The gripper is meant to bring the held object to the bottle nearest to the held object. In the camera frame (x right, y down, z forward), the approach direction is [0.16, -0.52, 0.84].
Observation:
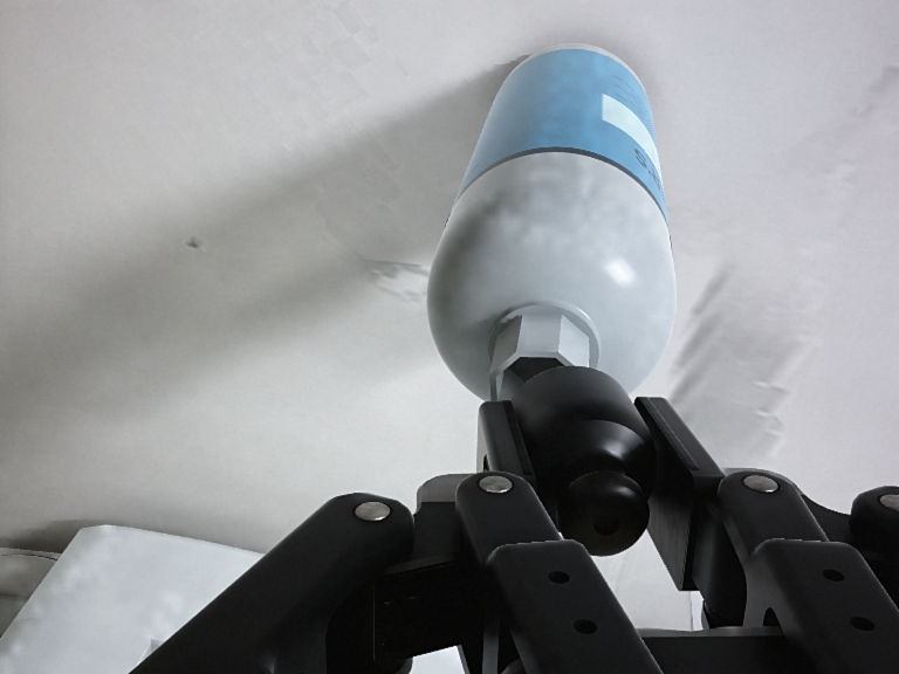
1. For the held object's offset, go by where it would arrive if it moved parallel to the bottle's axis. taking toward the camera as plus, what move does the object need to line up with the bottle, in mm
+1.0 mm
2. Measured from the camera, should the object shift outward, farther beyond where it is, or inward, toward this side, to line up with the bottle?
Inward
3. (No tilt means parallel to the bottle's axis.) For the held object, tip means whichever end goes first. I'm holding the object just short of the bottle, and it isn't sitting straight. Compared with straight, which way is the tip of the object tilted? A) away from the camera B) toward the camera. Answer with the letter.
A
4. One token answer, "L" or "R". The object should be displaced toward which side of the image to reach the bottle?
L
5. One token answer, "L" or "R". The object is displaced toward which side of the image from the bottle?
R
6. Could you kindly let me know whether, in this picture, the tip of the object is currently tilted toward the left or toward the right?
The tip is tilted toward the left.
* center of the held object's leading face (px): [567, 424]
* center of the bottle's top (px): [538, 392]
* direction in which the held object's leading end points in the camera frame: [-0.05, -0.36, 0.93]
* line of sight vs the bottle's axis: 35°
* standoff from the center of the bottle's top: 8.9 mm
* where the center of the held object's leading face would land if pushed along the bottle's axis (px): [569, 399]
